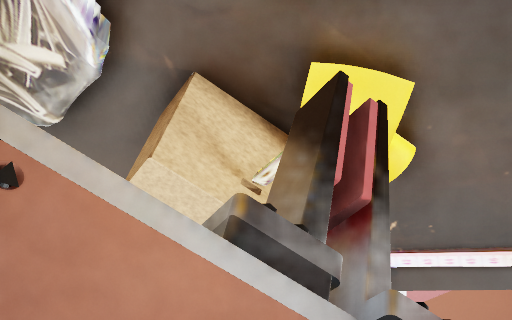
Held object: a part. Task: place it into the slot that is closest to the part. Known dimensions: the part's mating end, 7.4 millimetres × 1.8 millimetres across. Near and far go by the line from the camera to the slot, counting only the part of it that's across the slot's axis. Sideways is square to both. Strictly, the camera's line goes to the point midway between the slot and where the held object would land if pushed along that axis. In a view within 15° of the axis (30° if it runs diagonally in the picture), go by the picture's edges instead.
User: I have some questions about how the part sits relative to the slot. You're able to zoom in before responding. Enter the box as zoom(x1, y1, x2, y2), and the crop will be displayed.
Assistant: zoom(210, 130, 310, 230)
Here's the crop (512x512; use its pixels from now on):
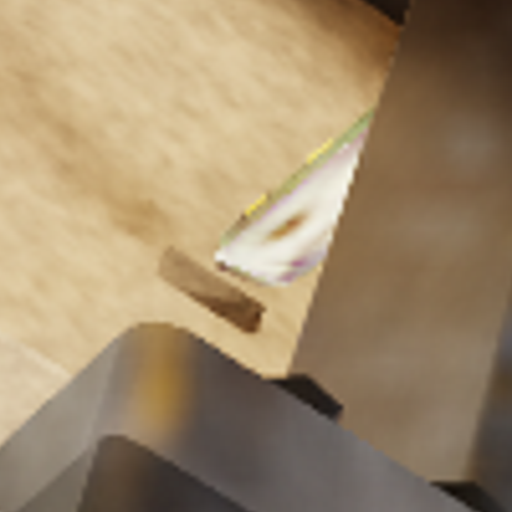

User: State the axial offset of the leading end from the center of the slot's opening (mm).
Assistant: 3.2

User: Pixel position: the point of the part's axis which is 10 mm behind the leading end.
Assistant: [317, 211]

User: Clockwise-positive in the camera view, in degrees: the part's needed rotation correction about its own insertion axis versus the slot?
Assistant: 13°

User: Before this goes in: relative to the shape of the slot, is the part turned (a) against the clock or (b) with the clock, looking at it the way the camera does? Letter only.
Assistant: a

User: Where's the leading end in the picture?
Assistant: [241, 273]

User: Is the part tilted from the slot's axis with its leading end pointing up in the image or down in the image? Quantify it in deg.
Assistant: 2° up

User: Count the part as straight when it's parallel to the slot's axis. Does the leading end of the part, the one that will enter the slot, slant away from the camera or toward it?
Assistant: away

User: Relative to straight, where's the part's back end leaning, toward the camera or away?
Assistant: It's leaning toward the camera.

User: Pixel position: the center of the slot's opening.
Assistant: [210, 291]

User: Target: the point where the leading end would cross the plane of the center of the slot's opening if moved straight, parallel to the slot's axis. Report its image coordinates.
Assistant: [217, 295]

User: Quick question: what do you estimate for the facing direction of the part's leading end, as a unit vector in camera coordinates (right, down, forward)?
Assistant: [-0.53, 0.46, 0.71]
